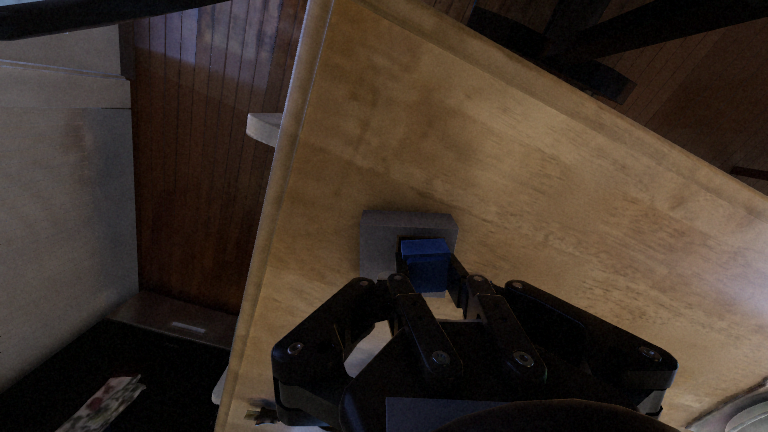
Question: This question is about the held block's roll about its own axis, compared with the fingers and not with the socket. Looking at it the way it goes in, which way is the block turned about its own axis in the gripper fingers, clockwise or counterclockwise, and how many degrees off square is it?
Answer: 5° counterclockwise
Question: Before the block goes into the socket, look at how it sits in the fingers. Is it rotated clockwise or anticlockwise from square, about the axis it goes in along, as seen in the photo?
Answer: It's rotated anticlockwise from square.
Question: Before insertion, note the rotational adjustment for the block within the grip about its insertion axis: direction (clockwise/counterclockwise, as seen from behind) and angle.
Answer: Clockwise, 5°
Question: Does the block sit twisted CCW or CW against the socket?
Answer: It sits twisted 6° CCW.
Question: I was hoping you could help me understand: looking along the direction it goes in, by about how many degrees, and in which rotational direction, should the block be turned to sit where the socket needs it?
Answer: 6° clockwise
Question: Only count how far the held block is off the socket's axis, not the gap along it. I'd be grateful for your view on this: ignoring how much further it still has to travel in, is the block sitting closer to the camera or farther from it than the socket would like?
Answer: closer
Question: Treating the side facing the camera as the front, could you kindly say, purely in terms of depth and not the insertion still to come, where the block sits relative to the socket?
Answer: In front of it
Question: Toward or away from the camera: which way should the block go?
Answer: Away from the camera
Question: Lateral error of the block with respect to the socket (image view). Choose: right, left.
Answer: Right
